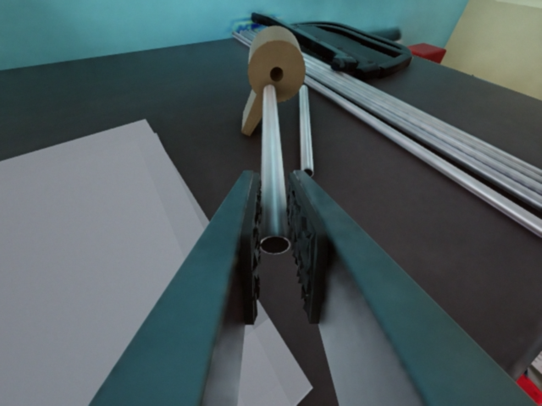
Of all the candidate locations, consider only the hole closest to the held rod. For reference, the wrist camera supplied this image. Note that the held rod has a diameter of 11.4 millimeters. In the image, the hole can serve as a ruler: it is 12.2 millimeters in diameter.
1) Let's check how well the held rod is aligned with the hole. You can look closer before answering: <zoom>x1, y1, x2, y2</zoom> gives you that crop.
<zoom>220, 50, 320, 150</zoom>
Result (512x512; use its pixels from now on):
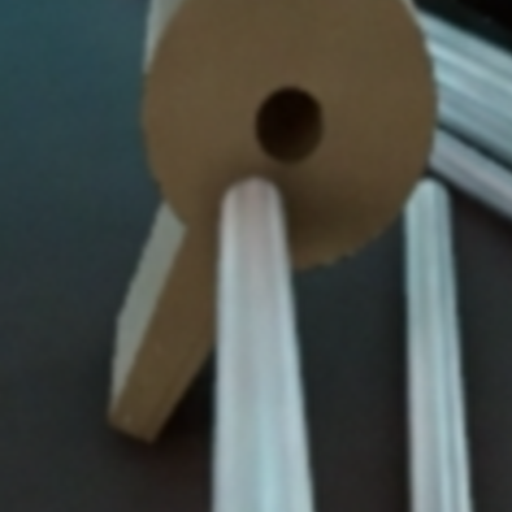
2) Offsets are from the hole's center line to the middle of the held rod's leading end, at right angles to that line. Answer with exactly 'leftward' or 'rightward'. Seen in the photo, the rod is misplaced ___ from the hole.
leftward
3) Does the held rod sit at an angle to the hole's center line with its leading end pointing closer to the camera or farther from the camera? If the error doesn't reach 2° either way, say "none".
farther
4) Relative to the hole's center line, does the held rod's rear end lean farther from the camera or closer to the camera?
closer
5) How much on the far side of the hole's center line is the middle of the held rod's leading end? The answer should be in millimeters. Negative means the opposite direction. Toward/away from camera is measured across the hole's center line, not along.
12
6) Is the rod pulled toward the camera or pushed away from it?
pushed
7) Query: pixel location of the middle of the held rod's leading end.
(252, 211)
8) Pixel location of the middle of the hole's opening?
(289, 126)
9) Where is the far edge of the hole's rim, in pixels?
(292, 163)
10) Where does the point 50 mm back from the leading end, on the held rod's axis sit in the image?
(256, 318)
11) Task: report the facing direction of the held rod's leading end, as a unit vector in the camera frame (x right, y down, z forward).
[-0.02, -0.69, 0.72]
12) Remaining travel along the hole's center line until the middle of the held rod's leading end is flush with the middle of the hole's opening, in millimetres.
3 mm
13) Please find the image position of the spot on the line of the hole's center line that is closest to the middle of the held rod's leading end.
(290, 133)
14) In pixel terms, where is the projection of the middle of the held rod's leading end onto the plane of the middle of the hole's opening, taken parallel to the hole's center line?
(252, 202)
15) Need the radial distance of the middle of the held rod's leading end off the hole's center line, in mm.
15 mm
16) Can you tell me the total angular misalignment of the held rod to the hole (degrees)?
7°
